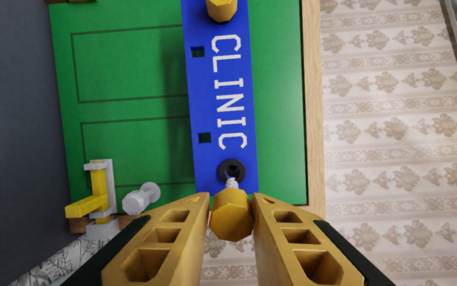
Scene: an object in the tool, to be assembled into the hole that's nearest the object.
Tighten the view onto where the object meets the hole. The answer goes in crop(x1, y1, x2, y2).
crop(180, 140, 280, 240)
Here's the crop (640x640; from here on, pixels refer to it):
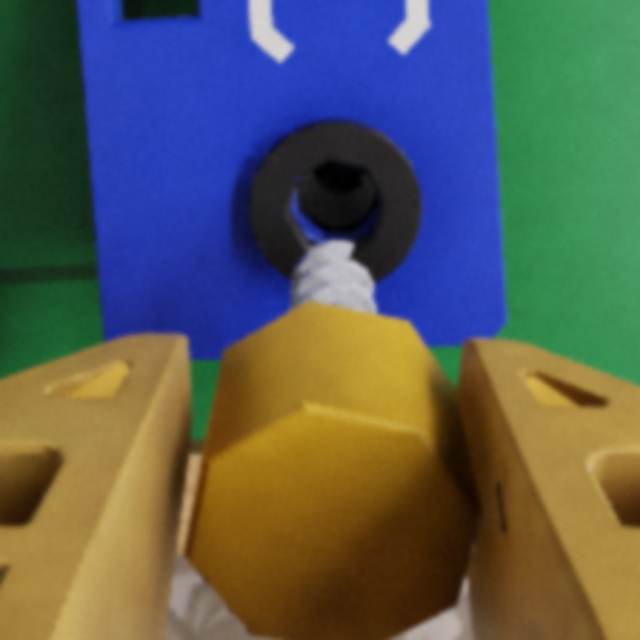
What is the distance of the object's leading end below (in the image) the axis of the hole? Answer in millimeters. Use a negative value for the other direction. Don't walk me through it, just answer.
+5.9
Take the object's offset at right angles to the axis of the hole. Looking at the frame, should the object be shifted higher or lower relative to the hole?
Higher
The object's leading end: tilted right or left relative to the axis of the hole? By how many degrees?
0°
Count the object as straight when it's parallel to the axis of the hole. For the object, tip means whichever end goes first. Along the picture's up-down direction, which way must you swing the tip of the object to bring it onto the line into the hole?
Downward
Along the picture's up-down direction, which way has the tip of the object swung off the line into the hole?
Upward
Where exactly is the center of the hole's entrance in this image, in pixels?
[335, 208]
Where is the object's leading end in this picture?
[332, 271]
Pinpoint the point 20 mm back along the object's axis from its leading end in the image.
[332, 363]
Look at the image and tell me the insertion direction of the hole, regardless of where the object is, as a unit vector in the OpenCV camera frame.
[0.02, -0.05, 1.00]
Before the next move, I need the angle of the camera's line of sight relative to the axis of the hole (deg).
14
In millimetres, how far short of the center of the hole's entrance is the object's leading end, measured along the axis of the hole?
Can't tell exactly when looking along the axis: about 0 to 12 mm. A look from the side would help.
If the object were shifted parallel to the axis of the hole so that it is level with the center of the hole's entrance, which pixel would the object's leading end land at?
[332, 250]
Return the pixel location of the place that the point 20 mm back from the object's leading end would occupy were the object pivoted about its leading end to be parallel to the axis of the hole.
[332, 328]
